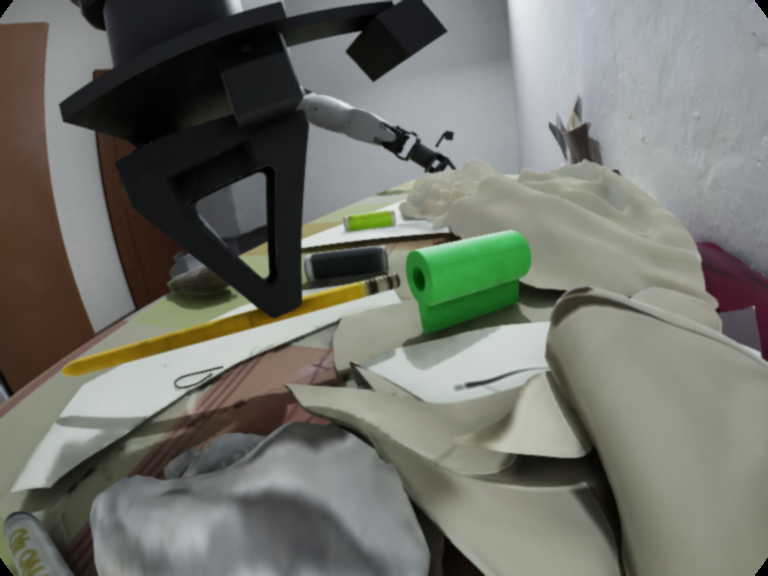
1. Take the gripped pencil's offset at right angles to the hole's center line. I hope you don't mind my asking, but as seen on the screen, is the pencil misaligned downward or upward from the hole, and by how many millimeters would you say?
Upward, 2.0 mm
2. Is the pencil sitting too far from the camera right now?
Yes
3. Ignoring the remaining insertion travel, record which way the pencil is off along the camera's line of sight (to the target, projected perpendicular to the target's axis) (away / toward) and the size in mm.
Away, 4.5 mm
